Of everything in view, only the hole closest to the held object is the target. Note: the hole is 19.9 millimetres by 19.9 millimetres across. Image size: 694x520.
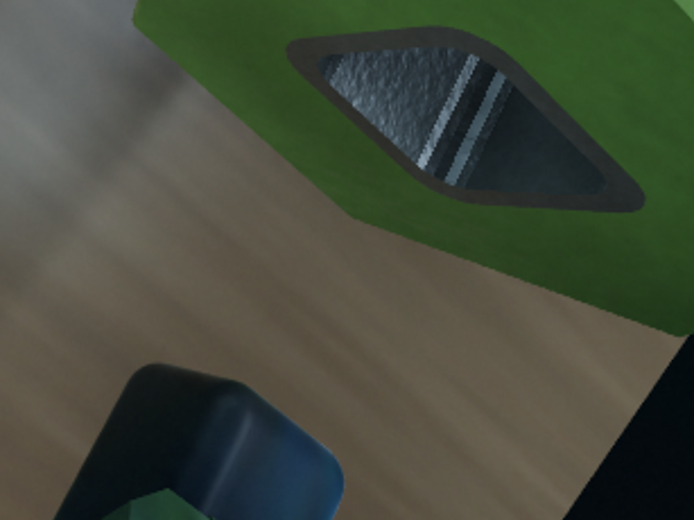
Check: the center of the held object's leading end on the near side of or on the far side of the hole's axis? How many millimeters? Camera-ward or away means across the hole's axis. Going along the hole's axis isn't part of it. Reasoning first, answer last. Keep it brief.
Leading end at [247, 406], hole at [455, 123]
Gap along the axis ≈ 26.9 mm
Pushed straight in, it lands at [383, 139]
Its miss has a component of 45.6 px to the far side
Scale that way ≈ 4.66 px/mm
Offset = 45.6 / 4.66 = 9.8 mm
Final answer: far side, 9.8 mm

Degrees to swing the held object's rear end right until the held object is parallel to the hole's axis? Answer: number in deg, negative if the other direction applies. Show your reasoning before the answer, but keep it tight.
Leading end at [247, 406]
10 mm back along its center line: [191, 519]
If it were straight, that would be at [190, 518]
The difference has a component of 1.3 px right
At about 13.01 px/mm, that's 1.3 / 13.01 = 0.1 mm
Its rear end leans asin(0.1 / 10) = 1° that way, so its leading end points left
Final answer: -1

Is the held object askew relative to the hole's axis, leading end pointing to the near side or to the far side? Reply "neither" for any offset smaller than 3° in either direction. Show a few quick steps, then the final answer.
If it were straight, the held object would be seen about 79° from end-on
It's seen about 79° from end-on
Its rear end leans 79 - 79 = 0°
Final answer: neither

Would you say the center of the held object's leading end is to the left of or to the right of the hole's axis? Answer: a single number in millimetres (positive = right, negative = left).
-4.8

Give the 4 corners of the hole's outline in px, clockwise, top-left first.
[300, 57], [471, 43], [626, 197], [442, 188]
